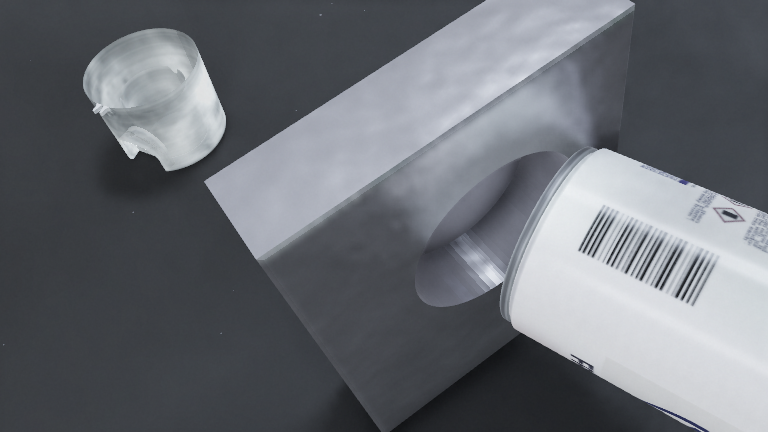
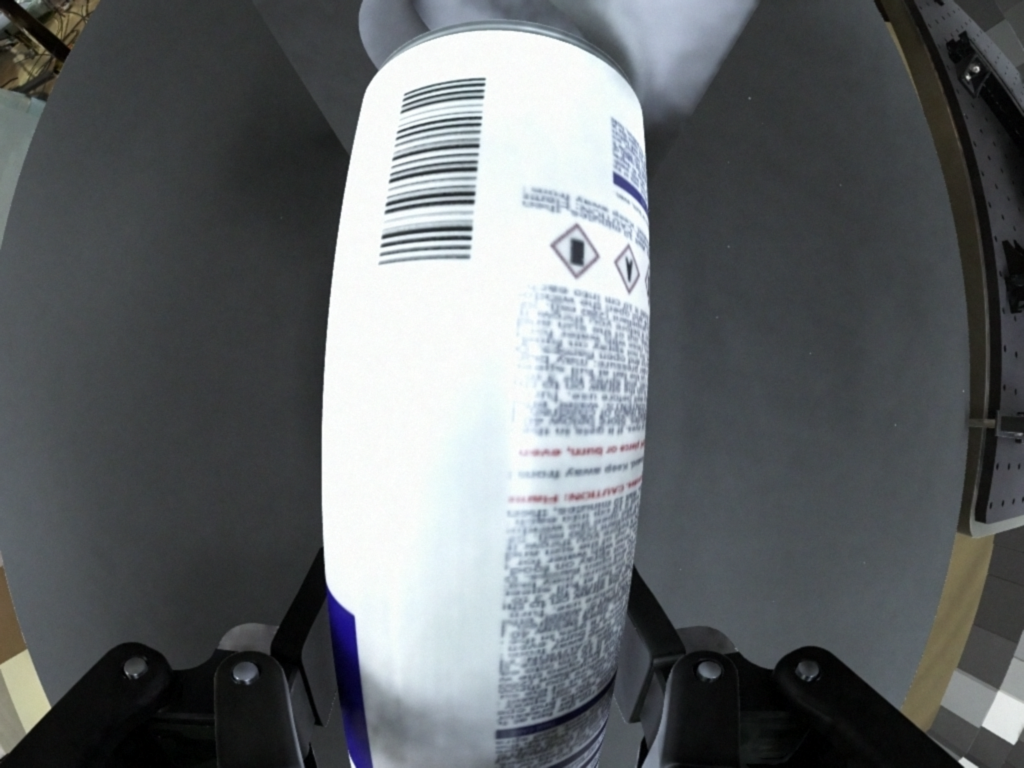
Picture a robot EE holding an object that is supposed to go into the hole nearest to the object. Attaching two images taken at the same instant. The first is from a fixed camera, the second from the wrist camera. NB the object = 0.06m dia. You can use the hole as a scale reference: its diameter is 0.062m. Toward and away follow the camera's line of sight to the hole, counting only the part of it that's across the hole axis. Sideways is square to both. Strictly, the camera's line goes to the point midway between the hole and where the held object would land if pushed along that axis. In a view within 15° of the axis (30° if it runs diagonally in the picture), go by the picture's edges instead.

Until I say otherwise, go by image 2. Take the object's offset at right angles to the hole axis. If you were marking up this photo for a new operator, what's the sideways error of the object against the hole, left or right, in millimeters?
Right, 11.0 mm
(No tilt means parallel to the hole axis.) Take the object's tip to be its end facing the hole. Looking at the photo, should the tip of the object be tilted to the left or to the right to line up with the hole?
To the right.
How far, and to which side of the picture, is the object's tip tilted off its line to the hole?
19° to the left
